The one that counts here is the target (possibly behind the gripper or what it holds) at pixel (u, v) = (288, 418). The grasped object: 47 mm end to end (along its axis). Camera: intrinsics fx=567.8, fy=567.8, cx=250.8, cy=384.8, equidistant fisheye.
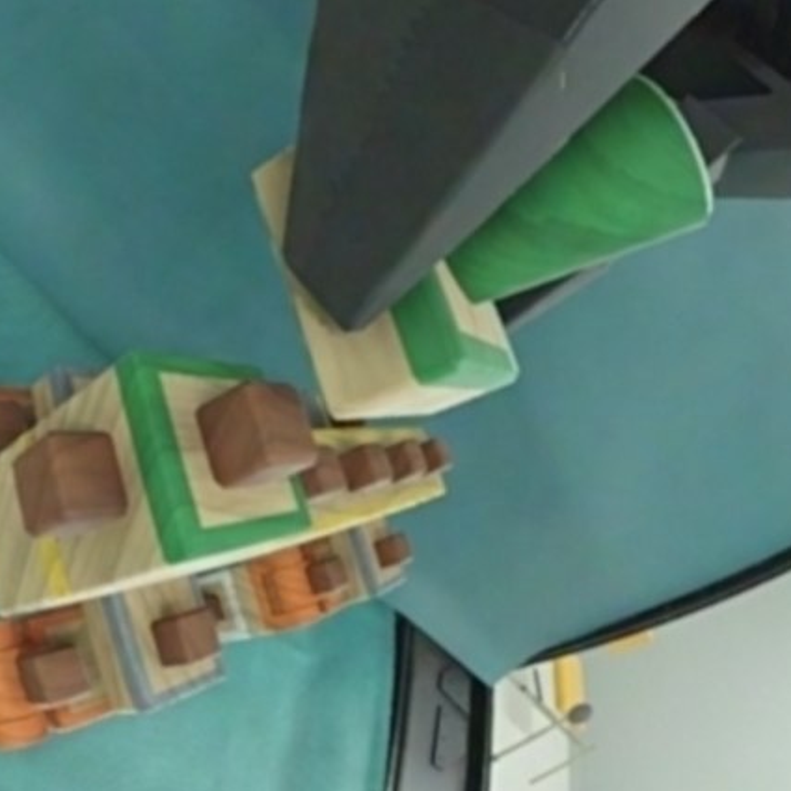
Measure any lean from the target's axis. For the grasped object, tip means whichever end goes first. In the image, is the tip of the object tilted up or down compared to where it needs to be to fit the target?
up
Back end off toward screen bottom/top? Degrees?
Toward screen bottom, 4°
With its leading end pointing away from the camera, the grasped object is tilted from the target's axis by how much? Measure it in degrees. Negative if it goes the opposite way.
1
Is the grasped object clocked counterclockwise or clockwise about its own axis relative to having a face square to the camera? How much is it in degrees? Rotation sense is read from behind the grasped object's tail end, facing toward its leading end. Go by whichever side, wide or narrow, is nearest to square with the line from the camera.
clockwise, 20°
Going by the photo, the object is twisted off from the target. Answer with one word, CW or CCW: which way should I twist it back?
CW
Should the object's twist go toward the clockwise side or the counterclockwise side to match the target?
clockwise
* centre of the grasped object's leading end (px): (347, 306)
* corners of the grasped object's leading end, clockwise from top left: (242, 172), (360, 234), (426, 415), (323, 422)
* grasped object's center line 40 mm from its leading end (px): (626, 169)
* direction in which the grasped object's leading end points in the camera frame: [-0.75, 0.35, 0.56]
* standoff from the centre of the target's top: 0.0161 m
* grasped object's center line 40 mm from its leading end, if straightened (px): (614, 150)
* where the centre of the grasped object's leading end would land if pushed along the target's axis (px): (257, 359)
